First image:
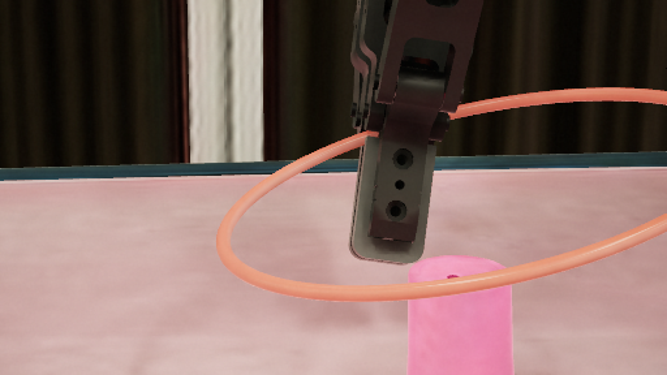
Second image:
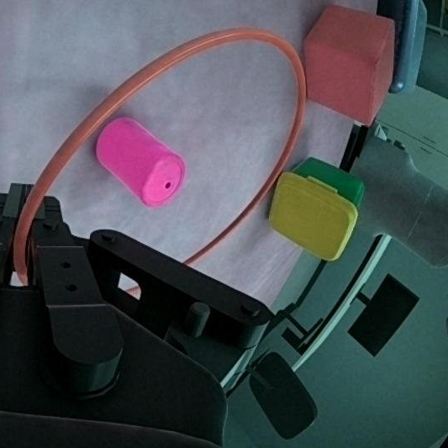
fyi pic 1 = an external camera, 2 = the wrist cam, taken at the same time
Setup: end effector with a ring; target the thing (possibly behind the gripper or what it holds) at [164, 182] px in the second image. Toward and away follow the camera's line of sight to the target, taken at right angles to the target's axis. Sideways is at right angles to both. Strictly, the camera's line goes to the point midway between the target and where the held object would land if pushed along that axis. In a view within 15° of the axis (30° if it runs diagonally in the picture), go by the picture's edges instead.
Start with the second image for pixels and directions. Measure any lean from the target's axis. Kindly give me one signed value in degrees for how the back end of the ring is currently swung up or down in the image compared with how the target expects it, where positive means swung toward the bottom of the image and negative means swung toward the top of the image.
+11°
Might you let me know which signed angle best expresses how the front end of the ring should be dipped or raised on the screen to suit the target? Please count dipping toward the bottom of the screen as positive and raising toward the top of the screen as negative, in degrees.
+11°
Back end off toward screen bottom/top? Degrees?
Toward screen bottom, 11°
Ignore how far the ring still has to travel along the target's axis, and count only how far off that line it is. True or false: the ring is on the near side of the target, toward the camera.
True
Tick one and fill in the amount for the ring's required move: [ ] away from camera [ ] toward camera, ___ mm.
Away from camera, 10.5 mm
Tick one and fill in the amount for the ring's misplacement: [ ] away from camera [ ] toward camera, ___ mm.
Toward camera, 10.5 mm
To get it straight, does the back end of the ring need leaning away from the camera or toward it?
Toward the camera
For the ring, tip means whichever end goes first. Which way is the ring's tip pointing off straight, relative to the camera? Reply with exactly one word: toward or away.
toward
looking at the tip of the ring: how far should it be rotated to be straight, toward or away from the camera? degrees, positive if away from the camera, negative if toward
+7°
